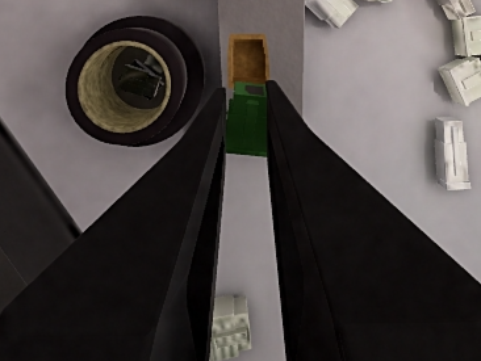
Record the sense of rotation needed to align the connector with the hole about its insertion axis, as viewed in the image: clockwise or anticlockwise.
anticlockwise

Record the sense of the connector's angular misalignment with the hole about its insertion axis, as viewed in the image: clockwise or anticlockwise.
clockwise

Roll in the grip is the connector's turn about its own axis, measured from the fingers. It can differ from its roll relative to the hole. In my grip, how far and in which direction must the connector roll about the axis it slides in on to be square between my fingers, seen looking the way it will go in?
8° counterclockwise

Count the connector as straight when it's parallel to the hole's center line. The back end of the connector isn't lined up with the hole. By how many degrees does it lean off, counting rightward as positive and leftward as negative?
+5°

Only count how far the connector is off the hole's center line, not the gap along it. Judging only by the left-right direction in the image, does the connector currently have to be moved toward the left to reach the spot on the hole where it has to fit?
Yes

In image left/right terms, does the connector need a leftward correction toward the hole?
Yes

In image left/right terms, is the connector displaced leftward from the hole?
No
